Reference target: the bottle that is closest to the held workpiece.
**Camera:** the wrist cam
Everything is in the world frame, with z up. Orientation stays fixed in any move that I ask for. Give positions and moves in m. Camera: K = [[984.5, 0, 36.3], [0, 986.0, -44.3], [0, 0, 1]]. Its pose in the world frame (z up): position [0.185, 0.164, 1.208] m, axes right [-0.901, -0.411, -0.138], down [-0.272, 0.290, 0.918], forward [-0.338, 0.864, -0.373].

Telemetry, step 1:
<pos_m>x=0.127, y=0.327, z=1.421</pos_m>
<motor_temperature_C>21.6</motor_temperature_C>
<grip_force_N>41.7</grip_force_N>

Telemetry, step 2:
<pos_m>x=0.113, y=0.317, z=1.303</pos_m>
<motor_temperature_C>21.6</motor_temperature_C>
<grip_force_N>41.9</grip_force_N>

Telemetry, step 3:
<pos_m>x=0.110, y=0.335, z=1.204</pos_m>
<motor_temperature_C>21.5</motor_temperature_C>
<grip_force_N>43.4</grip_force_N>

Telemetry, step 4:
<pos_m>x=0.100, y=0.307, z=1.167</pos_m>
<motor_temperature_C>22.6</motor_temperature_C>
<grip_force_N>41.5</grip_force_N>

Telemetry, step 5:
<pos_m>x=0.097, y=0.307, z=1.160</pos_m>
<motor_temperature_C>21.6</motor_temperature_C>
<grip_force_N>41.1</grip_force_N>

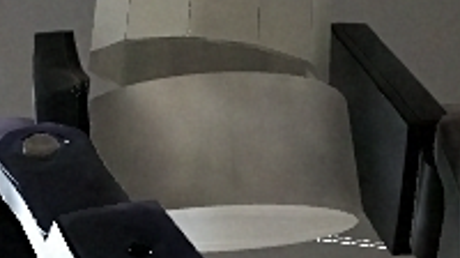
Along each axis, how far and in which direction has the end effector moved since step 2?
x=-0.016, y=-0.010, z=-0.143
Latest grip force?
41.1 N
